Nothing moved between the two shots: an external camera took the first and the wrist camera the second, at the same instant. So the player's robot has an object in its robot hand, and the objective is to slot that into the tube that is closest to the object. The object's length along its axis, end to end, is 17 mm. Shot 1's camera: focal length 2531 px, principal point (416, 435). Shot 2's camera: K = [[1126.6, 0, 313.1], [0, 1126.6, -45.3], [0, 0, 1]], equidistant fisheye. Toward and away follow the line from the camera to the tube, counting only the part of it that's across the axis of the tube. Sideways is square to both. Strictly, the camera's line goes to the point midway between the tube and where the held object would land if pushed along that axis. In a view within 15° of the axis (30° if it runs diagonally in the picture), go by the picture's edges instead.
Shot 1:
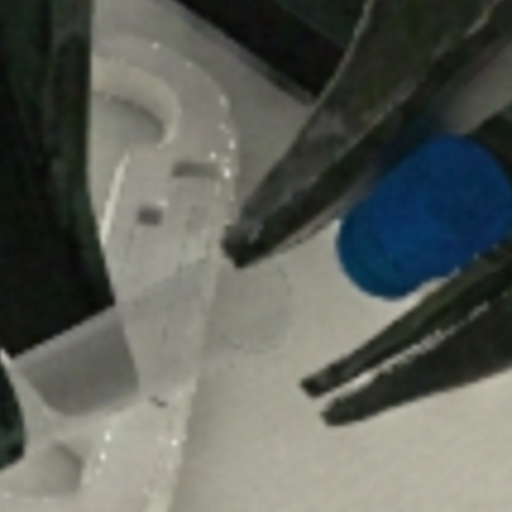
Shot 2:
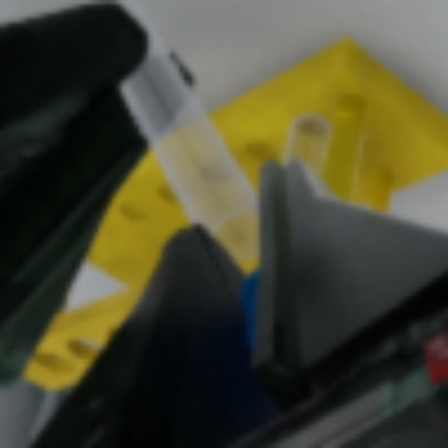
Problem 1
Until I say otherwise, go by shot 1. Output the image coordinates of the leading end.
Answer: (372, 257)

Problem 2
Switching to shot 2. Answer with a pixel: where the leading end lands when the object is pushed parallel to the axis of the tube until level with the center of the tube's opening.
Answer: (232, 214)

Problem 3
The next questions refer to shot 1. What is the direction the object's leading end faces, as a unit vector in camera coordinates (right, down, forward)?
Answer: [-0.59, 0.35, 0.73]

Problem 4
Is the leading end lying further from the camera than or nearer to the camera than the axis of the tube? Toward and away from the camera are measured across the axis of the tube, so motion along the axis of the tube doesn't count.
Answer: Further

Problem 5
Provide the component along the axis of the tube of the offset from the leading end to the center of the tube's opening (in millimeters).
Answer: 15.5

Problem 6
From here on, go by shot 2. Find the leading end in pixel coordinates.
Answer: (273, 282)

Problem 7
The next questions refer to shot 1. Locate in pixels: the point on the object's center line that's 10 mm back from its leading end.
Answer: (427, 218)

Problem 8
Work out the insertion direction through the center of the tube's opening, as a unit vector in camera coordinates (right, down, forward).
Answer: [-0.58, 0.21, 0.79]

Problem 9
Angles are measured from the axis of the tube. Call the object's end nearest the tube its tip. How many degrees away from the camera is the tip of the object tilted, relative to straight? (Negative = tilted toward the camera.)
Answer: -6°

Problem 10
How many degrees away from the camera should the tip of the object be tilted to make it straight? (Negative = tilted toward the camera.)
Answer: 6°

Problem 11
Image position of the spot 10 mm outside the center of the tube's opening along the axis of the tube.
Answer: (298, 273)

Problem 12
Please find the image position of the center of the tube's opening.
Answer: (248, 297)

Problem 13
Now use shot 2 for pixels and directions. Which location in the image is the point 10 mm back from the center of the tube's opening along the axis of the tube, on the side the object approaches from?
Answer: (266, 279)

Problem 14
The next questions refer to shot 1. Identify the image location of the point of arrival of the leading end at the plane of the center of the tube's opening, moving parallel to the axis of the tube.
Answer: (293, 294)

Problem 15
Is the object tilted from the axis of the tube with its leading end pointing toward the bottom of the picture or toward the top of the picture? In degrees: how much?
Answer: 7 degrees down

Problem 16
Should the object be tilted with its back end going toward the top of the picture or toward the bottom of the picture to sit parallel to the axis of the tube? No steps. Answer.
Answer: Down

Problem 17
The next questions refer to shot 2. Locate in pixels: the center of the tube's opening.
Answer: (240, 236)

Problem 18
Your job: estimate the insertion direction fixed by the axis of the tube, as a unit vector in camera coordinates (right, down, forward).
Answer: [-0.44, -0.50, 0.75]
